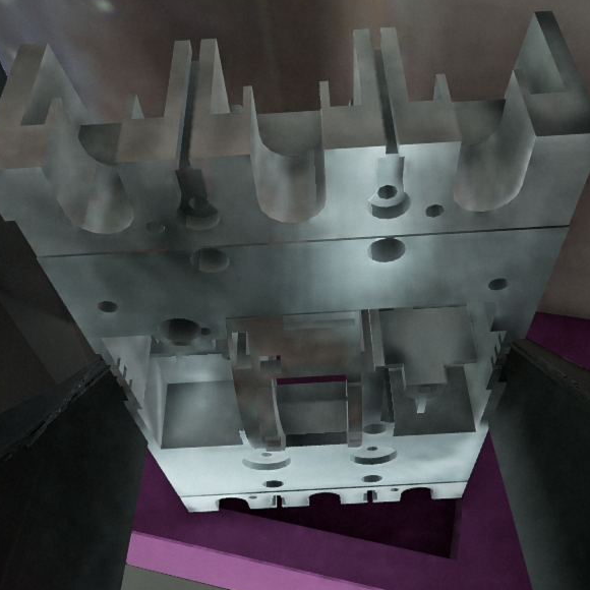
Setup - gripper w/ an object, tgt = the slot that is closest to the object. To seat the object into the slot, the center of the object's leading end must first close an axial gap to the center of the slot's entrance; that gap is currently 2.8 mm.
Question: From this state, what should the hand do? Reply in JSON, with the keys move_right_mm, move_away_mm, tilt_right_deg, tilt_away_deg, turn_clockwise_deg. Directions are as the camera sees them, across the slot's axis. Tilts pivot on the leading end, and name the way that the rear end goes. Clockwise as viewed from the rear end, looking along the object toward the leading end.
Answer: {"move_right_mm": 0.6, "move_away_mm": -4.6, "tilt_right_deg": 0, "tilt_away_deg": 4, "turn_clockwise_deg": 16}
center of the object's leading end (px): (322, 451)
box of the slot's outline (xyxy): [179, 395, 469, 560]
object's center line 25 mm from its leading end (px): (318, 414)
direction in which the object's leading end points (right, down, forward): [0.05, 0.59, 0.81]
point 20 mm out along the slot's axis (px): (323, 438)
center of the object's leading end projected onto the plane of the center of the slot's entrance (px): (322, 455)
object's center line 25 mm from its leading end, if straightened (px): (317, 408)
